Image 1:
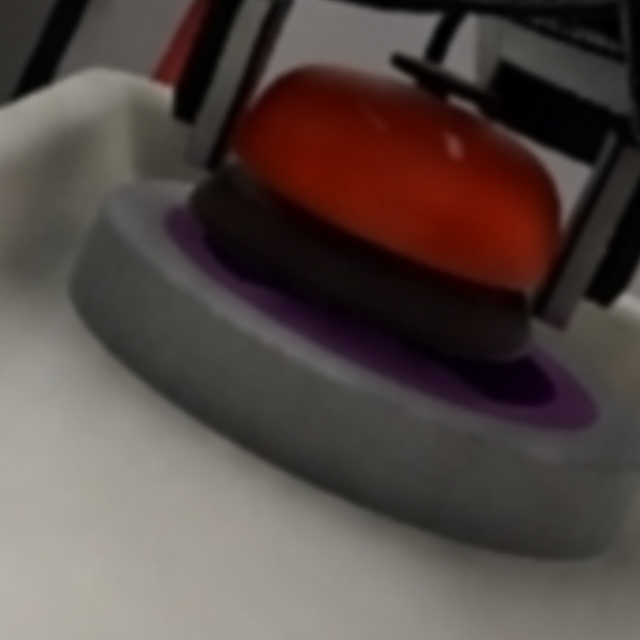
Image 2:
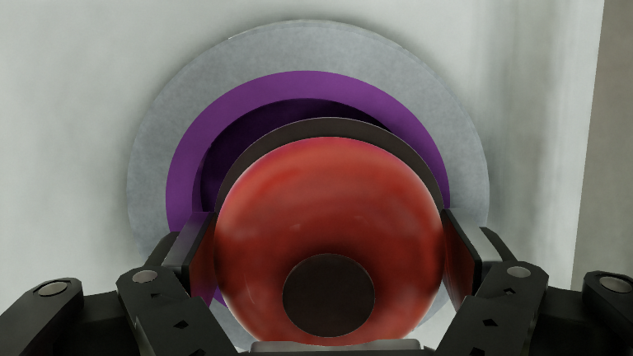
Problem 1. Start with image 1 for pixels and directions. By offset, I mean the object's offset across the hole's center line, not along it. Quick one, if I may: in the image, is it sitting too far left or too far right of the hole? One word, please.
left

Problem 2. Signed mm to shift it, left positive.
-6.9 mm

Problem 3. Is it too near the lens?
No
